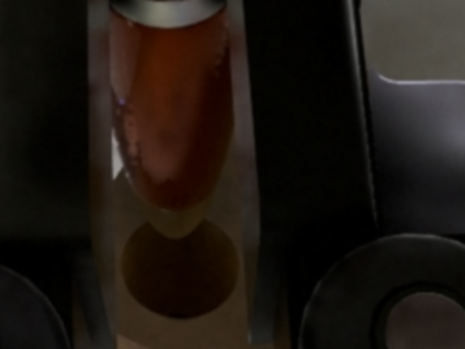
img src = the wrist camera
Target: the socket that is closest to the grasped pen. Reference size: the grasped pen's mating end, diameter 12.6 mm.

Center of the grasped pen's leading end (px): [175, 224]
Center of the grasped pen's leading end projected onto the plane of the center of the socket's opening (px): [175, 236]
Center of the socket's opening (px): [180, 264]
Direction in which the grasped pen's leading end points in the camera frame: [0.04, 0.51, 0.86]

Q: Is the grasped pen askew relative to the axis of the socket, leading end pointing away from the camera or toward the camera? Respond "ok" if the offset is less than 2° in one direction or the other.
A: Away

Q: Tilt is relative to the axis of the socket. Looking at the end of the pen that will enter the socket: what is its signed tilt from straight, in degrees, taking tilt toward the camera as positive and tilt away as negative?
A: -7°
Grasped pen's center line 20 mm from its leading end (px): [172, 148]
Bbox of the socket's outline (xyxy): [120, 213, 239, 318]

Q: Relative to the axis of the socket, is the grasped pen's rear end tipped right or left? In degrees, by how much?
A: 1° left

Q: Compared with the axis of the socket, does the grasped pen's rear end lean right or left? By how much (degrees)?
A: 1° left

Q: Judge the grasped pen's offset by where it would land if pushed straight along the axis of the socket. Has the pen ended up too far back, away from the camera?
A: Yes
